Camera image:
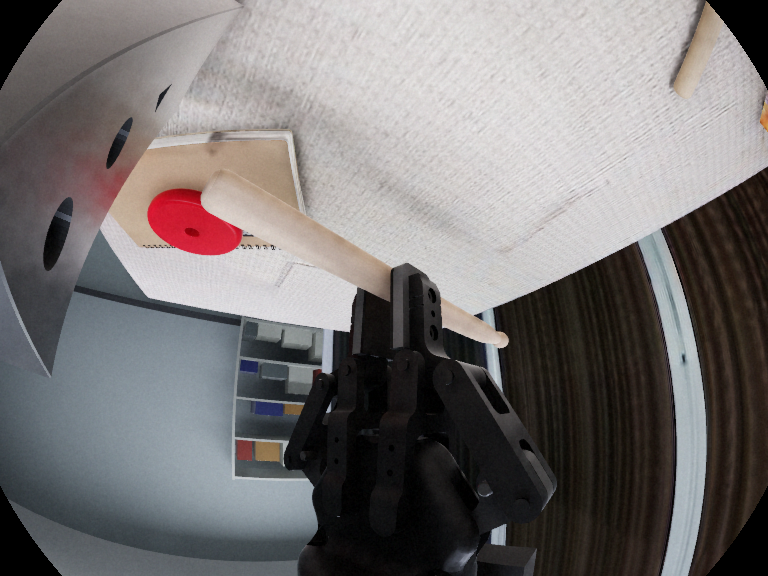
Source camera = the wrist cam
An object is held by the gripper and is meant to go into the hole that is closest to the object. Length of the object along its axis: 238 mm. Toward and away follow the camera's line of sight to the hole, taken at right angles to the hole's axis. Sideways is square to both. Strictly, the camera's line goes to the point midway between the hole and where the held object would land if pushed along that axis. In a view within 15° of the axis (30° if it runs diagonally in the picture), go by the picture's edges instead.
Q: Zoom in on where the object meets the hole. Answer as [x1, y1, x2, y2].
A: [80, 0, 410, 330]
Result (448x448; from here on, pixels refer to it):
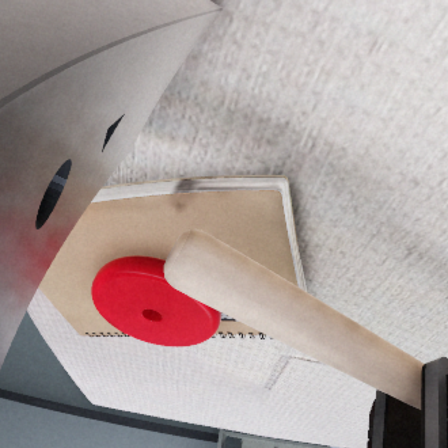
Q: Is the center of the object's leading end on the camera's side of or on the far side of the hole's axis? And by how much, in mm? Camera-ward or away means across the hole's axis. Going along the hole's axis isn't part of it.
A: 2 mm to the far side
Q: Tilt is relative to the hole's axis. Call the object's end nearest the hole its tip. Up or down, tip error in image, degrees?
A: Up 2°
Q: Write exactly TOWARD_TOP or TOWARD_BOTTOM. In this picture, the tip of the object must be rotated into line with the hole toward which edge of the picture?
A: TOWARD_BOTTOM
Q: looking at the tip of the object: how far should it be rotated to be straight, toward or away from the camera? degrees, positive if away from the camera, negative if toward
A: -2°
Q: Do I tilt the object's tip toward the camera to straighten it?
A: Yes.
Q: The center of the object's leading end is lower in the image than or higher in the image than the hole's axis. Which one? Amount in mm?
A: 0 mm
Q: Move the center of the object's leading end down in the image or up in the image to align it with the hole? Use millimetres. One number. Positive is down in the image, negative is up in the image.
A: 0
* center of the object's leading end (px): x=171, y=250
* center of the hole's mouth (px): x=53, y=194
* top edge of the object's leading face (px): x=185, y=226
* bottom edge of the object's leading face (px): x=159, y=274
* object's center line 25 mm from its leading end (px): x=257, y=295
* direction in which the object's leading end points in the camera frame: [-0.66, -0.33, -0.68]
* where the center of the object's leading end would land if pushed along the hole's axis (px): x=54, y=195
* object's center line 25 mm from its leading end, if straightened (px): x=258, y=291
